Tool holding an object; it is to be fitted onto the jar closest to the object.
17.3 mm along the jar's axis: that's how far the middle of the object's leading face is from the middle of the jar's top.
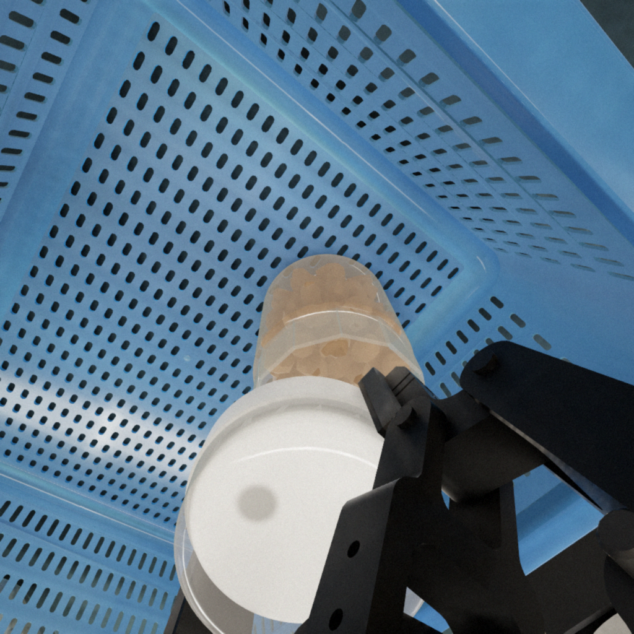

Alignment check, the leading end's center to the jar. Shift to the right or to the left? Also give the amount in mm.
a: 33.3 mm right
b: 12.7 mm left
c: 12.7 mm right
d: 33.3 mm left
c
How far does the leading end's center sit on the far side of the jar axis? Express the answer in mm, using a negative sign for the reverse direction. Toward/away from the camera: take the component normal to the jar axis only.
11.1
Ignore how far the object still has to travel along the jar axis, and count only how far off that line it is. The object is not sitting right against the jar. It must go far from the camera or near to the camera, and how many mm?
Near to the camera, by 11.1 mm.
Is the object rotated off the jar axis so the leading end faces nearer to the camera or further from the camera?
Further
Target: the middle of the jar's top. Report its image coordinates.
(340, 412)
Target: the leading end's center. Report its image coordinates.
(307, 479)
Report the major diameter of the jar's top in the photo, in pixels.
178
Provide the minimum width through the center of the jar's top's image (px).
140
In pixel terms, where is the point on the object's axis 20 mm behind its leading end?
(308, 520)
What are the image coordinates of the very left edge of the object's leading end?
(199, 489)
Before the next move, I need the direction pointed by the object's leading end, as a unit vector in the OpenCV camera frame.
[-0.03, -0.17, 0.99]
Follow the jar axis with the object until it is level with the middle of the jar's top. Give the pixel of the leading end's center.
(306, 440)
